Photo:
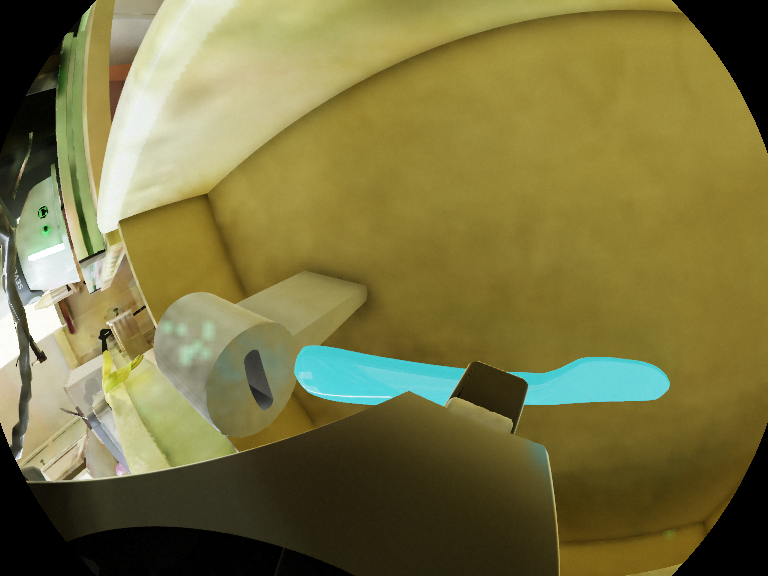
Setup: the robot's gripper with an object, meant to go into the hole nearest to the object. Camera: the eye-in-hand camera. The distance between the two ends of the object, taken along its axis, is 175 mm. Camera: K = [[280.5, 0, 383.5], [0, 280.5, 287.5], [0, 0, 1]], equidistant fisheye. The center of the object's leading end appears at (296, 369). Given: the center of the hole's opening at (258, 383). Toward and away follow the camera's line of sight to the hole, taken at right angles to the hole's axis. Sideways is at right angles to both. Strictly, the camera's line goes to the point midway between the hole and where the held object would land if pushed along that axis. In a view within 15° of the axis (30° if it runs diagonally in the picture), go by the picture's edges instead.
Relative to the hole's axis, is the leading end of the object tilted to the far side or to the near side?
Near side
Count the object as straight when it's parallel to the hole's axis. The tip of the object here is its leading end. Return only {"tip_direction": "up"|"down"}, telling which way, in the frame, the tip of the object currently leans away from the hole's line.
{"tip_direction": "down"}
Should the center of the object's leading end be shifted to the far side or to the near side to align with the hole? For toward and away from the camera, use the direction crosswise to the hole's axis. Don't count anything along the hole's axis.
Near side
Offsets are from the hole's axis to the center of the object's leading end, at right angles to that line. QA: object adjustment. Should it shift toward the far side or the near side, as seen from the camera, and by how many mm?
Near side, 9.5 mm
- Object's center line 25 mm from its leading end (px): (360, 380)
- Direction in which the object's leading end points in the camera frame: [-0.99, -0.08, 0.12]
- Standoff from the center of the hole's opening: 0.0057 m
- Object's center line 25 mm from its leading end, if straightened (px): (351, 395)
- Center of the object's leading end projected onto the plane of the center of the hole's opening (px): (285, 364)
